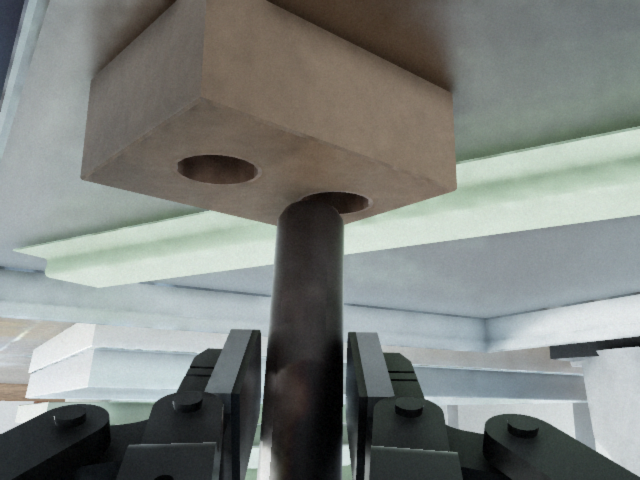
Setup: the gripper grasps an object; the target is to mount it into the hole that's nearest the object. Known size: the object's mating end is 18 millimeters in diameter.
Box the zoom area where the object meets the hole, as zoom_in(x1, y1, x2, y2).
zoom_in(170, 130, 470, 430)
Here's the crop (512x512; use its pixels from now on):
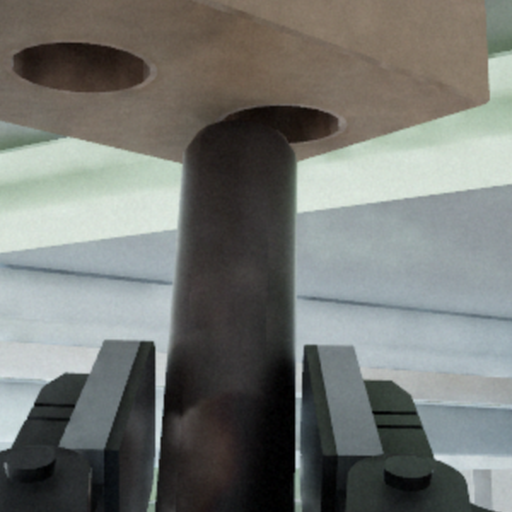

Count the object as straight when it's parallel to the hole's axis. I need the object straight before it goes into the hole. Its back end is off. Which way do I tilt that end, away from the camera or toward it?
Away from the camera.

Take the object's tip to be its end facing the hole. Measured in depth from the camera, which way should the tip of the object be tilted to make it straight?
Toward the camera

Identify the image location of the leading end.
[240, 144]

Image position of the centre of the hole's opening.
[280, 125]

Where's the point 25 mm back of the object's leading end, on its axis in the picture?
[234, 292]

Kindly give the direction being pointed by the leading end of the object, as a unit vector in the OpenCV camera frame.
[0.03, -0.88, 0.47]

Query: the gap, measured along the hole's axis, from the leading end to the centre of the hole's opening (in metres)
0.0034

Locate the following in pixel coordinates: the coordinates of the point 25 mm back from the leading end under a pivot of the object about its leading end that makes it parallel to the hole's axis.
[238, 303]

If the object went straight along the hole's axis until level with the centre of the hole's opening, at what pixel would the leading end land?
[240, 124]
